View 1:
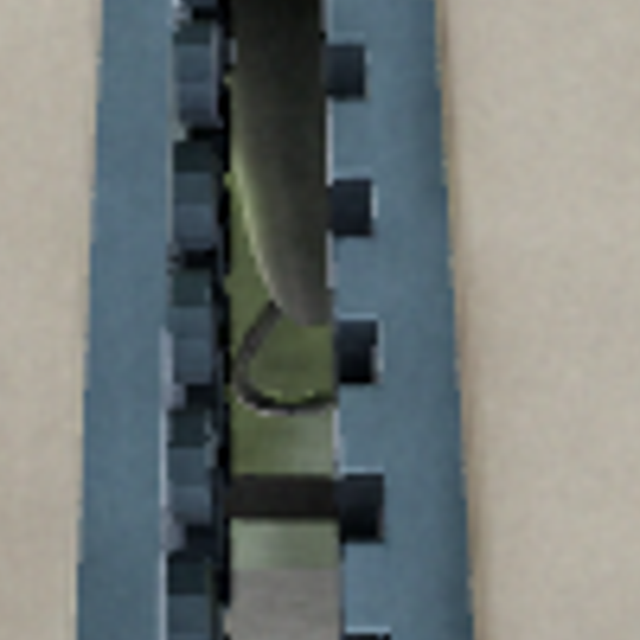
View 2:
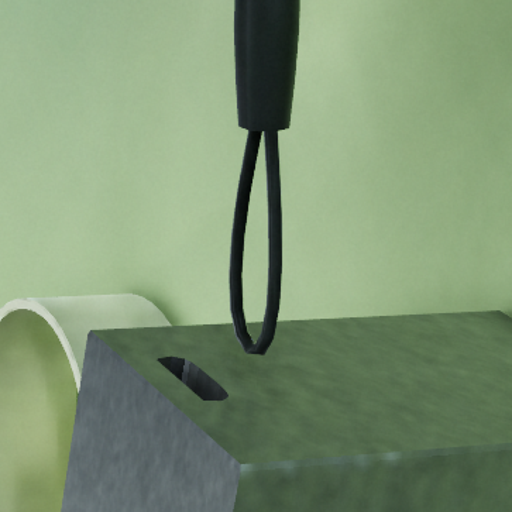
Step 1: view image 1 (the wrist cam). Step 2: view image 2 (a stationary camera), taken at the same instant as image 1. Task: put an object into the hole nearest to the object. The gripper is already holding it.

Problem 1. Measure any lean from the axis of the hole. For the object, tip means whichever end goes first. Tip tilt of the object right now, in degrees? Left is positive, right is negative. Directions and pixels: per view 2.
-5.7°
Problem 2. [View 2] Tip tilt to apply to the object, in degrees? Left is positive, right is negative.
+5.7°
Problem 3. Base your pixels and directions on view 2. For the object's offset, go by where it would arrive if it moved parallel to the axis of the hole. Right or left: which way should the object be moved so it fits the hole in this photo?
left
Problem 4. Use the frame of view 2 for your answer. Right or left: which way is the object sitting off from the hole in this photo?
right
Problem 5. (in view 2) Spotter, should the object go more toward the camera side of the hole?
Yes
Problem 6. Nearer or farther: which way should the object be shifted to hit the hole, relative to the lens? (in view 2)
Nearer
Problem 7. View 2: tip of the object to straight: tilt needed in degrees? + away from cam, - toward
-2.7°
